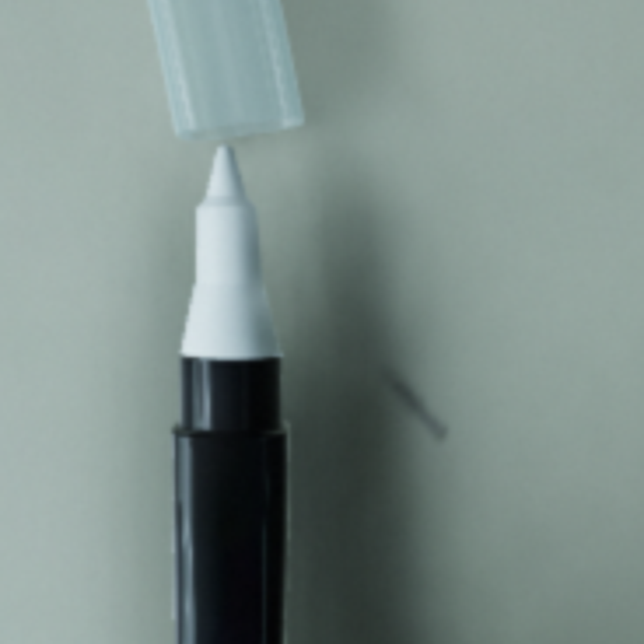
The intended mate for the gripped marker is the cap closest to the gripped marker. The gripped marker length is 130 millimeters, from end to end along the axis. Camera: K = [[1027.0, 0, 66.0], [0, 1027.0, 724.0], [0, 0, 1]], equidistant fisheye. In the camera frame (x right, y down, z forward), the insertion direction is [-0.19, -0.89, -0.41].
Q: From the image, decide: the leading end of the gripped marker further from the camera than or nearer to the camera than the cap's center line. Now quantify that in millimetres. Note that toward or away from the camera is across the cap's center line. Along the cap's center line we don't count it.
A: Hard to tell from this view: probably between 9.0 mm nearer and 2.0 mm further. A closer look or another angle would help.
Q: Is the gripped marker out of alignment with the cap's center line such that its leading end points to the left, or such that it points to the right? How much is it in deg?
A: 8° right
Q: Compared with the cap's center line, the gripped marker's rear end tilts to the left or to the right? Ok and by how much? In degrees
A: 8° left
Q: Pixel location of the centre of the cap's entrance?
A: [241, 129]
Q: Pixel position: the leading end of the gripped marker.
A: [224, 143]
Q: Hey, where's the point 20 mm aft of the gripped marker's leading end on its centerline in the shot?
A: [231, 384]
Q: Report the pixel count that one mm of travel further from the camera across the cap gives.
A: 1.3
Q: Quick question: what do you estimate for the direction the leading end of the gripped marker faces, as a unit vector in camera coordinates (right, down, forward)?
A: [-0.05, -0.90, -0.44]
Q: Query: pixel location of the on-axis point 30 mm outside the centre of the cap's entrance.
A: [297, 472]
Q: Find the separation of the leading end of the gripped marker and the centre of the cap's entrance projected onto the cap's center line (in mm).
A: 1.4
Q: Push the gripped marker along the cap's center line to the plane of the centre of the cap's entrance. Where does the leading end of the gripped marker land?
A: [221, 127]
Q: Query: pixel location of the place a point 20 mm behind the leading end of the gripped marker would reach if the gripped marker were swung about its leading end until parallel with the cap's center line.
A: [265, 382]
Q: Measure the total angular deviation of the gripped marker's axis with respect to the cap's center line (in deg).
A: 8
